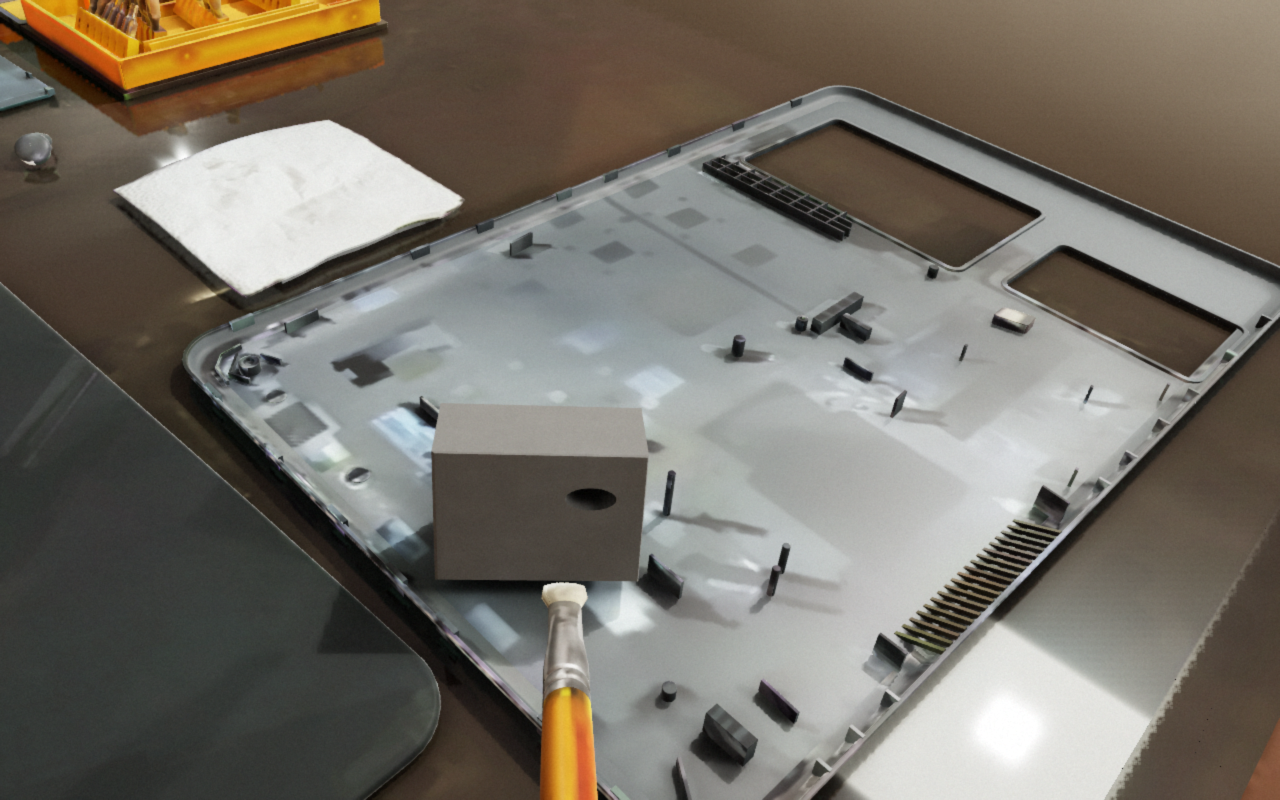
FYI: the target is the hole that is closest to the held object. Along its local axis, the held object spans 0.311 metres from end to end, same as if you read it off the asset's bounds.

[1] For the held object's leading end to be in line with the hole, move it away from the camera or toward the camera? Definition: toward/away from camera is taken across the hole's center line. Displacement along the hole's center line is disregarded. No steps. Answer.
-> Away
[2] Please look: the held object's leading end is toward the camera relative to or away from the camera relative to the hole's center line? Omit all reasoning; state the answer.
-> Toward
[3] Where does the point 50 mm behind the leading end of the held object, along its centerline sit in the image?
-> (567, 727)
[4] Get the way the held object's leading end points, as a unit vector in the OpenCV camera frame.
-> [-0.08, -0.34, 0.94]
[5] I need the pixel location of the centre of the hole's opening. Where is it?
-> (590, 499)
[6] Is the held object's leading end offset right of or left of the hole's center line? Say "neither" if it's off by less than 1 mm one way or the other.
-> Left
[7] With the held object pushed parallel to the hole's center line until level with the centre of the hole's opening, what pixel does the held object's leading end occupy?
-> (562, 483)
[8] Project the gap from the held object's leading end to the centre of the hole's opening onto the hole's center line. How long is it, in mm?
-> 40.3 mm
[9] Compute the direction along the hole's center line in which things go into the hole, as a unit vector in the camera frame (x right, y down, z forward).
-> [-0.07, -0.47, 0.88]
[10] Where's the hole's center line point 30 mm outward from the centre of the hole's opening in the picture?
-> (595, 571)
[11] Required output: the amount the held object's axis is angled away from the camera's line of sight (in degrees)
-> 30°
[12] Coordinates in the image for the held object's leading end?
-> (564, 583)
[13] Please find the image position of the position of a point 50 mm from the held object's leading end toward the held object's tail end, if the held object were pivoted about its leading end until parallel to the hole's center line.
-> (567, 760)
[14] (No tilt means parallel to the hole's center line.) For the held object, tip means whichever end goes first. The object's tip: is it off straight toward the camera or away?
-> Away, by 8°.
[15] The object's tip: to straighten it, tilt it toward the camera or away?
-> Toward, by 8°.
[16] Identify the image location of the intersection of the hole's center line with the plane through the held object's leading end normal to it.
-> (596, 600)
